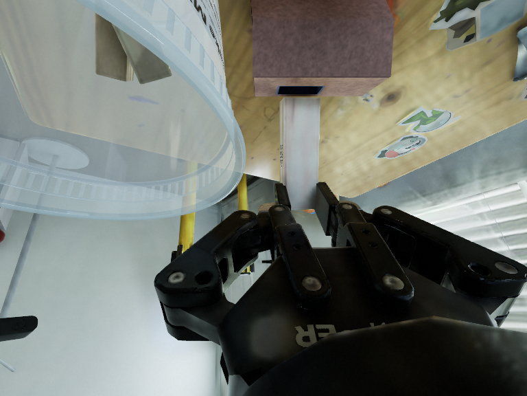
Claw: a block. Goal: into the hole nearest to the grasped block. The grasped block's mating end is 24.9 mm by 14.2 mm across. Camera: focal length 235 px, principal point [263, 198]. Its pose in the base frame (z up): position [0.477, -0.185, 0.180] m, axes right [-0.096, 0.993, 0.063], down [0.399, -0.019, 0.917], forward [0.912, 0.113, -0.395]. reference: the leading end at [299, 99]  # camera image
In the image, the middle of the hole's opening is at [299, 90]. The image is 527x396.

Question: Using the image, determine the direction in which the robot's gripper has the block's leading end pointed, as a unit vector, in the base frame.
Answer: [-0.55, -0.02, -0.84]
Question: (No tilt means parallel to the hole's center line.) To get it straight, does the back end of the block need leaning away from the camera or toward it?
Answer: Toward the camera
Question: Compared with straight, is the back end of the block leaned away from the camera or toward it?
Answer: Away from the camera
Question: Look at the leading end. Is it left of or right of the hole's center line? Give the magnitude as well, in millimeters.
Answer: 0 mm
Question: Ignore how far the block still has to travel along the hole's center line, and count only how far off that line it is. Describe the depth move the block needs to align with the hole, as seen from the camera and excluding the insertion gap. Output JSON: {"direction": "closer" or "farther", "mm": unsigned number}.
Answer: {"direction": "closer", "mm": 8}
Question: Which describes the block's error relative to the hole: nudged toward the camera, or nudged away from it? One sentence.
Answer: It's nudged away from the camera.
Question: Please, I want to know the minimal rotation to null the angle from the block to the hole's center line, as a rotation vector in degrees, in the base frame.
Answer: [1, -2, 0]
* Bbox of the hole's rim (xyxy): [277, 86, 323, 94]
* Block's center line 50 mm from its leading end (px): [298, 173]
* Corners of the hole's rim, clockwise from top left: [279, 86], [323, 86], [317, 94], [277, 94]
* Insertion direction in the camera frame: [0.00, -0.99, -0.13]
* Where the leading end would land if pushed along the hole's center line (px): [299, 94]
